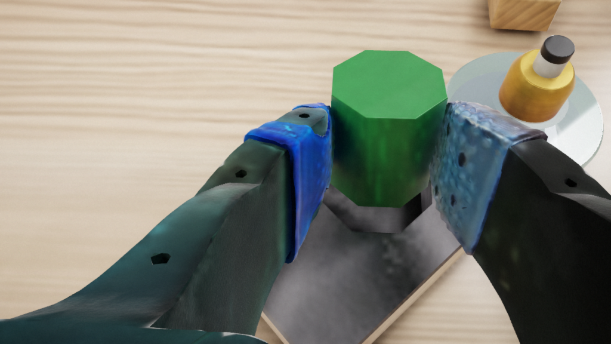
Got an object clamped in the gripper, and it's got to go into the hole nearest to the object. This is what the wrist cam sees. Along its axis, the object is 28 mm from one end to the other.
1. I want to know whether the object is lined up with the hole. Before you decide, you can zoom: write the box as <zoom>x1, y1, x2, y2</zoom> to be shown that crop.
<zoom>290, 0, 570, 280</zoom>
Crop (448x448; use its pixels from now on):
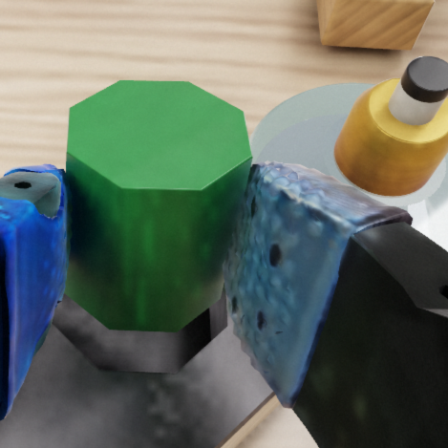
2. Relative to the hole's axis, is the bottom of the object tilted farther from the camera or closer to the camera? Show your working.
If it were straight, the object would be seen about 29° from end-on
It's seen about 44° from end-on
Its back end leans 44 - 29 = 15° farther from the camera, so its bottom points closer to the camera
So: Closer
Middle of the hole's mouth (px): x=136, y=289
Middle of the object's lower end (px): x=140, y=273
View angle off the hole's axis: 28°
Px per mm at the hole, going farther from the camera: 5.4
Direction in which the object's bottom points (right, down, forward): [0.03, 0.68, 0.73]
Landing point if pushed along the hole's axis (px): x=138, y=288
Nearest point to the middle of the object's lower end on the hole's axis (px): x=139, y=274
